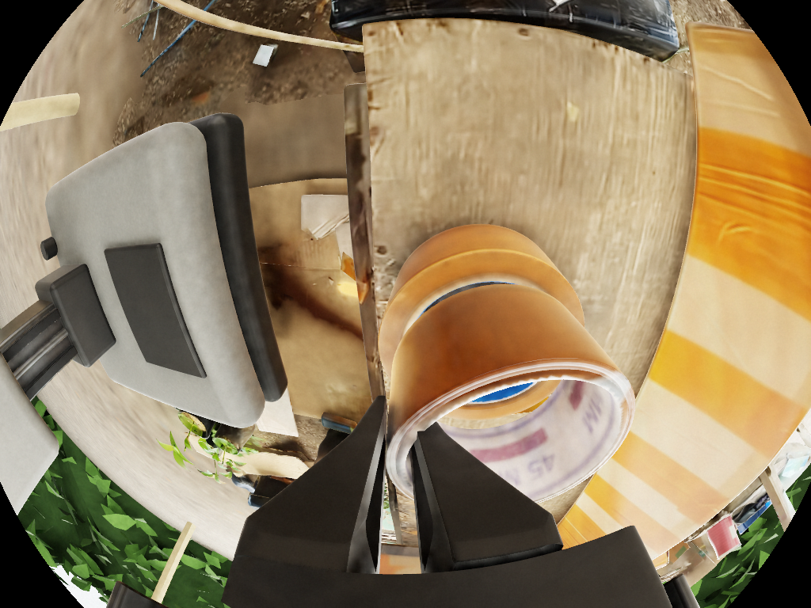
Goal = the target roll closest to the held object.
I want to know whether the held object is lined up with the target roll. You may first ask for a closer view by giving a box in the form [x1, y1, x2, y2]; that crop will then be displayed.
[320, 160, 710, 550]
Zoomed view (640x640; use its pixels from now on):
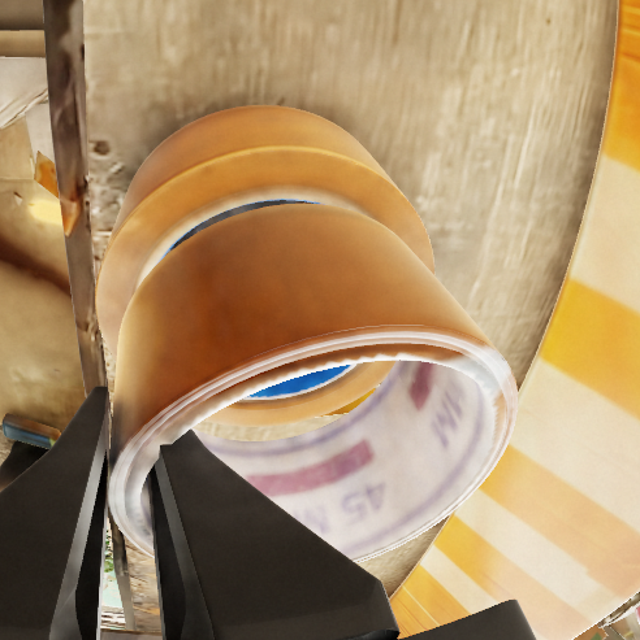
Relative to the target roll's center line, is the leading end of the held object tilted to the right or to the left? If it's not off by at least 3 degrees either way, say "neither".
Left
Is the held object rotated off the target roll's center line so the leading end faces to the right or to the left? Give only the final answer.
Left
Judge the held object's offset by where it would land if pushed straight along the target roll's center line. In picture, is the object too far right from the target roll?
Yes
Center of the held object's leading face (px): (280, 353)
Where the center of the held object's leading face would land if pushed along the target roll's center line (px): (273, 312)
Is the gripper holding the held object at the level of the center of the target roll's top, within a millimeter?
No
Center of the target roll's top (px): (270, 316)
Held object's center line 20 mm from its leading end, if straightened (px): (288, 407)
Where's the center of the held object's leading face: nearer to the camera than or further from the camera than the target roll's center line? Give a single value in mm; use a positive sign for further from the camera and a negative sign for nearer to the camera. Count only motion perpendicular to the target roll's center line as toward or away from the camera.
-1
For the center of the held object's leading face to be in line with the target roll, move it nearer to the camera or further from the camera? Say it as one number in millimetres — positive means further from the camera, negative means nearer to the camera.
1
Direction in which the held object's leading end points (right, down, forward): [0.04, -0.47, 0.88]
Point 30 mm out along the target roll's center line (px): (281, 387)
